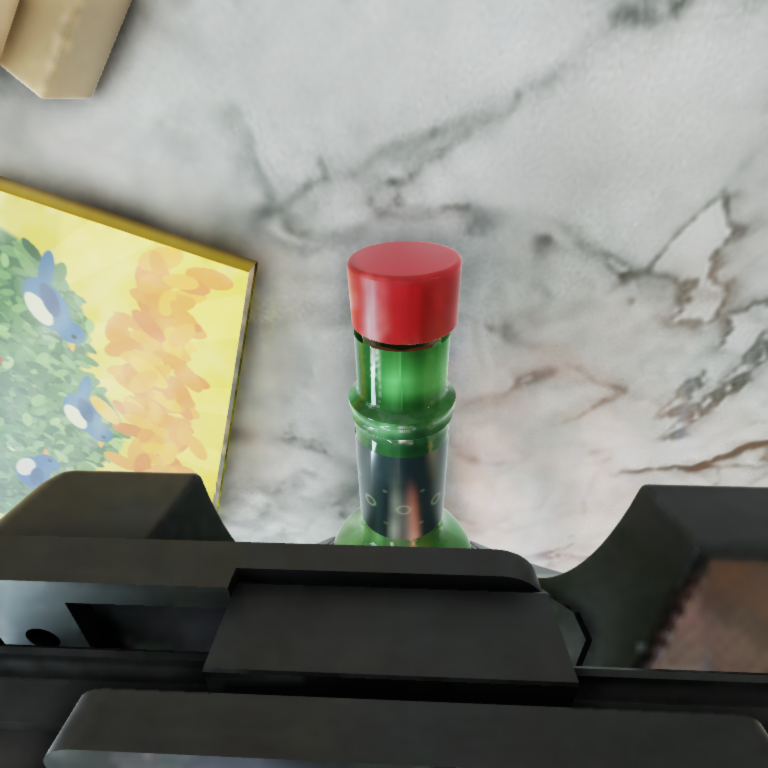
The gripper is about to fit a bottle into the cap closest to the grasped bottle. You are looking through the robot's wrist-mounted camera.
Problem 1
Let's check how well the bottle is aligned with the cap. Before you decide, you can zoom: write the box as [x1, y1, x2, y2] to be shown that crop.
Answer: [270, 300, 600, 630]
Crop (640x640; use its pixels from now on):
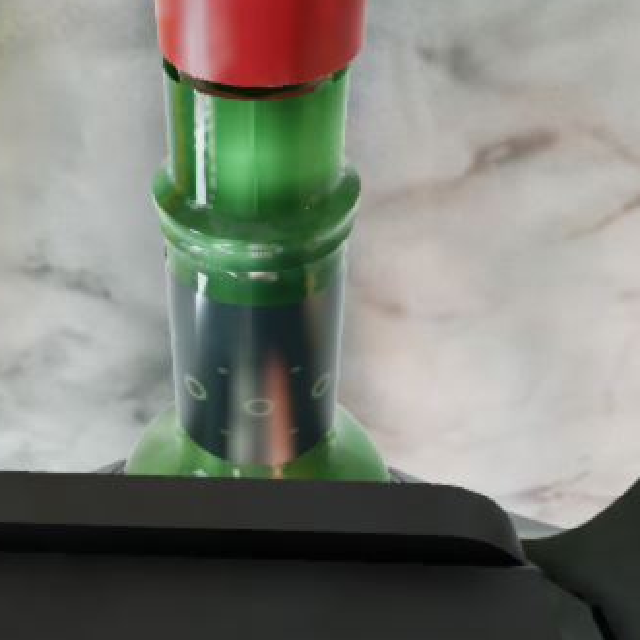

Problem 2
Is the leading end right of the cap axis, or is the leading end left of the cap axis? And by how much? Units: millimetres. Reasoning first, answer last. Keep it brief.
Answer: Leading end at (255, 58), cap at (260, 36)
Gap along the axis ≈ 3.9 mm
Pushed straight in, it lands at (255, 28)
Its miss has a component of 5.2 px left
Scale that way ≈ 8.67 px/mm
Offset = 5.2 / 8.67 = 0.6 mm
So: Left, 0.6 mm

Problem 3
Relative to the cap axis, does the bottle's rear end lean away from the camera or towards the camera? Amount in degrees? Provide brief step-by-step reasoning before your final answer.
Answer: Leading end at (255, 58)
50 mm back along its center line: (256, 360)
If it were straight, that would be at (259, 342)
The difference has a component of 18.5 px towards the camera
At about 5.03 px/mm, that's 18.5 / 5.03 = 3.7 mm
Its rear end leans asin(3.7 / 50) = 4° that way, so its leading end points away from the camera
So: Towards, 4°

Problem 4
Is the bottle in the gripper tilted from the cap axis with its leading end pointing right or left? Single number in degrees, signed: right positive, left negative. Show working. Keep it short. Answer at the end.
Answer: Leading end at (255, 58)
50 mm back along its center line: (256, 360)
If it were straight, that would be at (259, 342)
The difference has a component of 3.3 px left
At about 6.47 px/mm, that's 3.3 / 6.47 = 0.5 mm
Its rear end leans asin(0.5 / 50) = 1° that way, so its leading end points right
So: 1

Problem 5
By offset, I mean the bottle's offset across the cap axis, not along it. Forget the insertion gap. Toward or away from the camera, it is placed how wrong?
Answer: Too far away from the camera
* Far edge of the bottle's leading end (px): (255, 23)
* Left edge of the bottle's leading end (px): (163, 58)
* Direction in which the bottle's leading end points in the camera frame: [-0.02, -0.85, -0.52]
